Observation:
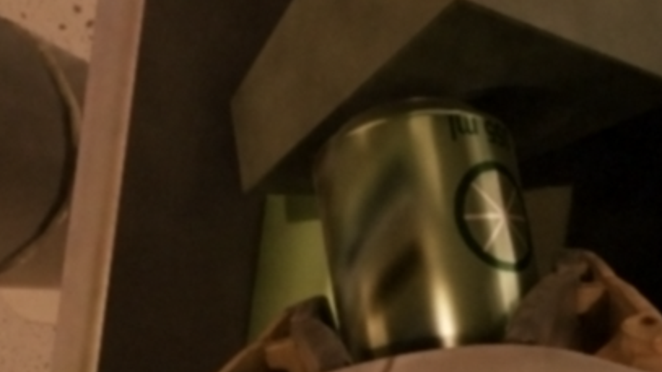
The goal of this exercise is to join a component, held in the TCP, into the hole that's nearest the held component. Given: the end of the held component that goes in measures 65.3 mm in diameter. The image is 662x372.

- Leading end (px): [409, 135]
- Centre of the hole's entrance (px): [479, 128]
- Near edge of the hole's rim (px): [482, 88]
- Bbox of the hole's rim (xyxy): [387, 86, 574, 158]
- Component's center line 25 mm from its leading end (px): [422, 207]
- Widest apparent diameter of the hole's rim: 190 px
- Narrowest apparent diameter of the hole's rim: 65 px
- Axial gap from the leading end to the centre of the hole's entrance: 5 mm
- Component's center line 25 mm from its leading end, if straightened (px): [419, 209]
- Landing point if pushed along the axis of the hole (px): [407, 120]
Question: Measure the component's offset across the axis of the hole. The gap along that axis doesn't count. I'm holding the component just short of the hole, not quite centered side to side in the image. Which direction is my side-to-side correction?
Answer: Rightward.
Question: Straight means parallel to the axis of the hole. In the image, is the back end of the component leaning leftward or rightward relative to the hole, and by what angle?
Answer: Rightward, 3°
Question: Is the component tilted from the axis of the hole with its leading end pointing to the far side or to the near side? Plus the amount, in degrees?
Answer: Far side, 5°
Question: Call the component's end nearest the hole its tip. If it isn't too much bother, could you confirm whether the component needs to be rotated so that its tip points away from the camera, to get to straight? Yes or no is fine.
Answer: No
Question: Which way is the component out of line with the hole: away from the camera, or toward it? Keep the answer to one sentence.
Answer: It is out of line toward the camera.
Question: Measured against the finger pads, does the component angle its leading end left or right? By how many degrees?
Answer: Left, 1°
